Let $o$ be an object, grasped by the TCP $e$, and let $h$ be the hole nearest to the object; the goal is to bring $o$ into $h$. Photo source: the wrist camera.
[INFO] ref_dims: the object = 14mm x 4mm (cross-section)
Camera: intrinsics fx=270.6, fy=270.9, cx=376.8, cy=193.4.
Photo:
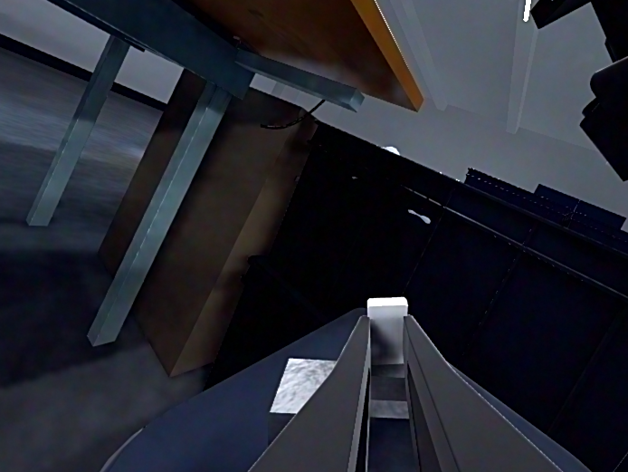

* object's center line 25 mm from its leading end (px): (387, 307)
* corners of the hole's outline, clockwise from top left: (360, 375), (411, 378), (415, 401), (359, 399)
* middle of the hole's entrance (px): (386, 388)
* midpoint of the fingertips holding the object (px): (386, 328)
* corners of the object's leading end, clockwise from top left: (369, 355), (404, 354), (406, 363), (369, 365)
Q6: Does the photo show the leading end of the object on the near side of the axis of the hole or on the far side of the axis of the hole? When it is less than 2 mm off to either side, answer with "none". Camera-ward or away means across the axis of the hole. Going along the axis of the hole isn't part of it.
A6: far side
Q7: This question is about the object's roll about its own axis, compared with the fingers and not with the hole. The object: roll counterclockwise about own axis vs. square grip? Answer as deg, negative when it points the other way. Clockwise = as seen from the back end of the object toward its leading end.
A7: 1.1
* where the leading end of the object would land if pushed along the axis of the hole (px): (386, 364)
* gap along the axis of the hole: 2.6 mm
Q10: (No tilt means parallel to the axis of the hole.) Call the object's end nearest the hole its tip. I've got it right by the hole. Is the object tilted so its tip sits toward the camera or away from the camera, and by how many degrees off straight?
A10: Tip away from the camera, 6.1°
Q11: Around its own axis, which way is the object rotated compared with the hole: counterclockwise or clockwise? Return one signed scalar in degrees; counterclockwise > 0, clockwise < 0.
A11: 1.4
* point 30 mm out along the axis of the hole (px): (394, 315)
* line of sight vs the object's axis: 38.8°
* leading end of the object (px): (387, 359)
